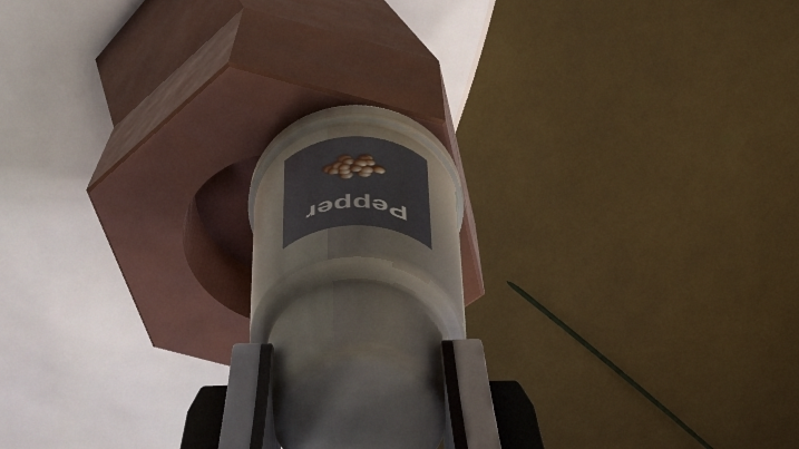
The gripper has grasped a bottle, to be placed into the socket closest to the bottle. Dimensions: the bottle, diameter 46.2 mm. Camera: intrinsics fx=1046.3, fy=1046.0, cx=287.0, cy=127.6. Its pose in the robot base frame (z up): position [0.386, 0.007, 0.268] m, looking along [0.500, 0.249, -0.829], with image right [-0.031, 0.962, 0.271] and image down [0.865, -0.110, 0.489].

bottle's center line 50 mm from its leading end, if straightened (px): (349, 355)
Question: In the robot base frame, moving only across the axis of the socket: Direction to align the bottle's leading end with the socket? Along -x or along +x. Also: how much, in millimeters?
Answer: +x, 14.9 mm
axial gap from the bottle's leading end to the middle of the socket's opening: 2.2 mm
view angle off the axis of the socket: 36°
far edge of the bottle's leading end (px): (346, 286)
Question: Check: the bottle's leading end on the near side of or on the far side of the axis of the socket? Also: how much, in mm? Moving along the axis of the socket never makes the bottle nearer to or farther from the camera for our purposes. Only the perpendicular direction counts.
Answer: near side, 15.3 mm
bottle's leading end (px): (355, 199)
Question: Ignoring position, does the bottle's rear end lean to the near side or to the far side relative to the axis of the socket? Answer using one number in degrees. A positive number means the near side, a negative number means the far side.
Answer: 4
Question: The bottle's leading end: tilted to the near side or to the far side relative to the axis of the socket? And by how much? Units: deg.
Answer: far side, 4°
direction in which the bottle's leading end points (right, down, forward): [0.05, -0.44, 0.90]
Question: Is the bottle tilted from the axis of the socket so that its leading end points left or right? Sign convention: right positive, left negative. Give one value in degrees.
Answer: -1
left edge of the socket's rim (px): (182, 234)
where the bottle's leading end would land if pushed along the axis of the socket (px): (355, 194)
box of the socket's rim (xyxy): [182, 153, 394, 326]
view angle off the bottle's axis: 30°
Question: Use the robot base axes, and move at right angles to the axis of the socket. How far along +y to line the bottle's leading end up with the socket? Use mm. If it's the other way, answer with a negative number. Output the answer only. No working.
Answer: -13.7
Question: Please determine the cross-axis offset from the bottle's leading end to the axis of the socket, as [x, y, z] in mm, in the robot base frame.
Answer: [14.9, -13.7, -5.0]
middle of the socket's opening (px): (287, 244)
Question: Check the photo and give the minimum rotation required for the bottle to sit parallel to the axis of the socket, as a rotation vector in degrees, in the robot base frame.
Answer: [1, 4, 1]
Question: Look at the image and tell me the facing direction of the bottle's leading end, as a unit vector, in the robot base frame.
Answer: [0.07, 0.32, -0.95]
